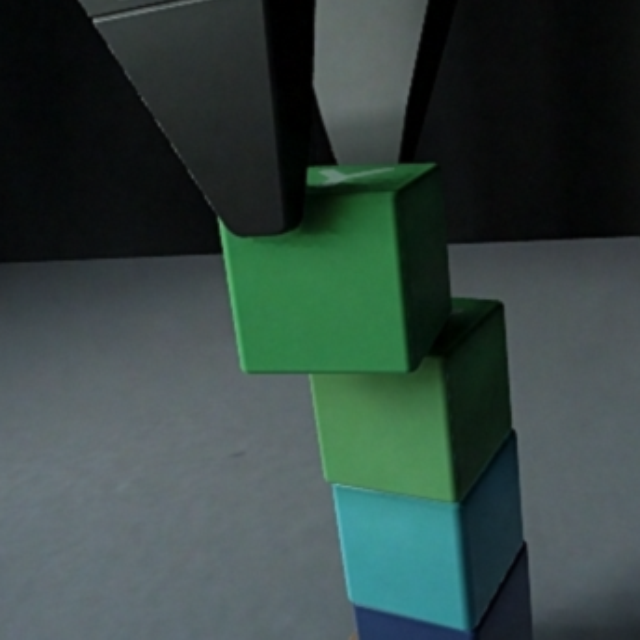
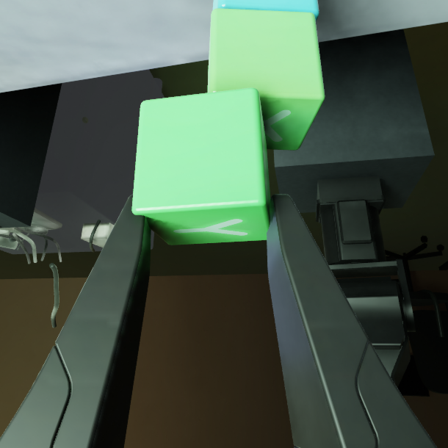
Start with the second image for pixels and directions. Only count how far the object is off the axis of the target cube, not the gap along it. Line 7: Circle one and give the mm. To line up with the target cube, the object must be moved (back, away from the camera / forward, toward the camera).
Back, away from the camera, 4 mm

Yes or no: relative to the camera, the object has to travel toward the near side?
No

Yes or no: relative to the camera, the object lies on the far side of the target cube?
No

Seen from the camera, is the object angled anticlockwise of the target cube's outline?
Yes

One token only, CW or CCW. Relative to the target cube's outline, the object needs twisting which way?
CW

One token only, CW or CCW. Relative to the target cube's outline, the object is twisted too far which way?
CCW

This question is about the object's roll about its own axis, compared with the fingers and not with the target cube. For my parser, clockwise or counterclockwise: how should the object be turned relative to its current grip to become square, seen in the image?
clockwise

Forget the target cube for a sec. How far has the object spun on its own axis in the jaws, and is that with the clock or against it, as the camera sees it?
13 degrees against the clock

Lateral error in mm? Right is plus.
-14 mm

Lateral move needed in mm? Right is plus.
14 mm
